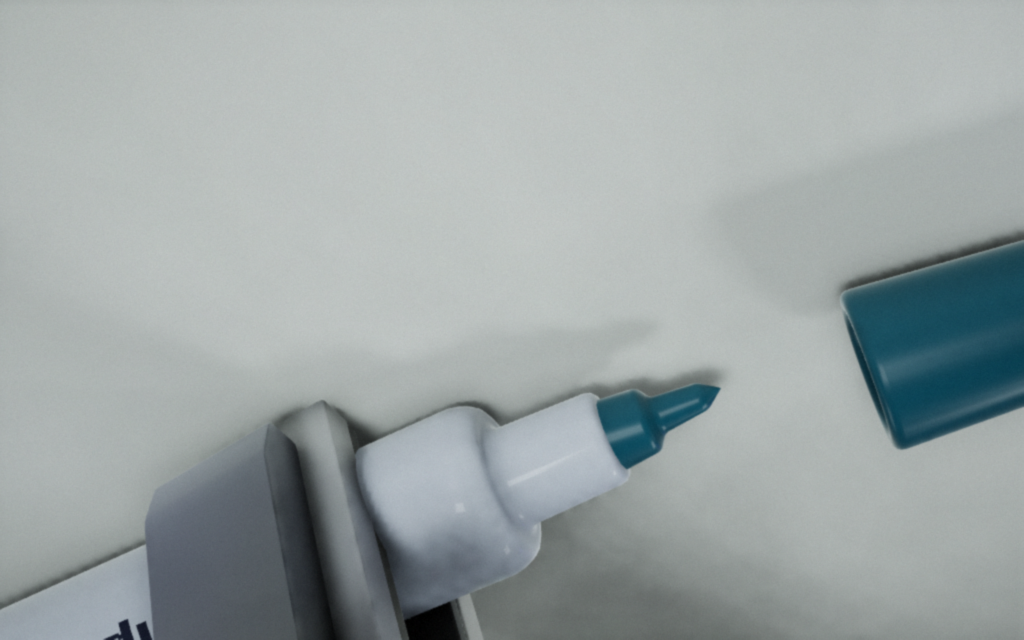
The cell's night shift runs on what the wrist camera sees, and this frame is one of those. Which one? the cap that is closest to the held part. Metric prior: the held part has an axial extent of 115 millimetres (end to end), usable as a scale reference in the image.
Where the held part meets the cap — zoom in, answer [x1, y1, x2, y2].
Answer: [424, 40, 1024, 640]
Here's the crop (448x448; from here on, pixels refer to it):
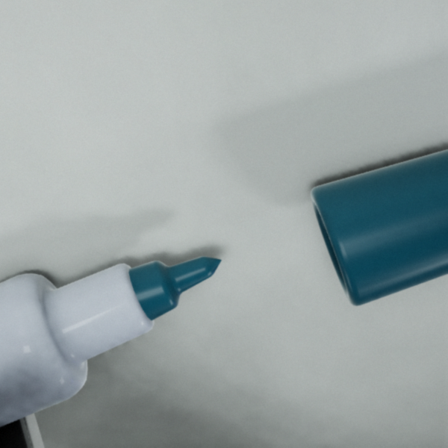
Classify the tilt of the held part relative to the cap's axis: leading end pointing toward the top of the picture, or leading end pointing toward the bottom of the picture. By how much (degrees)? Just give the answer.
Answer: 5° up
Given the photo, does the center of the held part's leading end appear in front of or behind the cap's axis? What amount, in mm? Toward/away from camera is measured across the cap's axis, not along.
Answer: Can't tell exactly from this view: probably between 5 mm in front and 6 mm behind. A closer look or another angle would help.
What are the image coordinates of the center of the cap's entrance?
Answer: [329, 247]
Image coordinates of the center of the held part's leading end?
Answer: [221, 259]
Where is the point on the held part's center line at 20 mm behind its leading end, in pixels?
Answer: [89, 316]
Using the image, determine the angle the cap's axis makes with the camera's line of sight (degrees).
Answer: 87
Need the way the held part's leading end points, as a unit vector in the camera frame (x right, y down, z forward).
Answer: [0.89, -0.41, -0.21]
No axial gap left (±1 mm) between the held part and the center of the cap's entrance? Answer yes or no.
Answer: no
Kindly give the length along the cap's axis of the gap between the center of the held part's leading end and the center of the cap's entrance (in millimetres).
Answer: 14
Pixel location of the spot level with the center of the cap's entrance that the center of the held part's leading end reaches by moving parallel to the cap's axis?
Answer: [321, 227]
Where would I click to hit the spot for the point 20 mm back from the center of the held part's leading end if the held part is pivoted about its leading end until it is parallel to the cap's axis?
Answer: [84, 304]
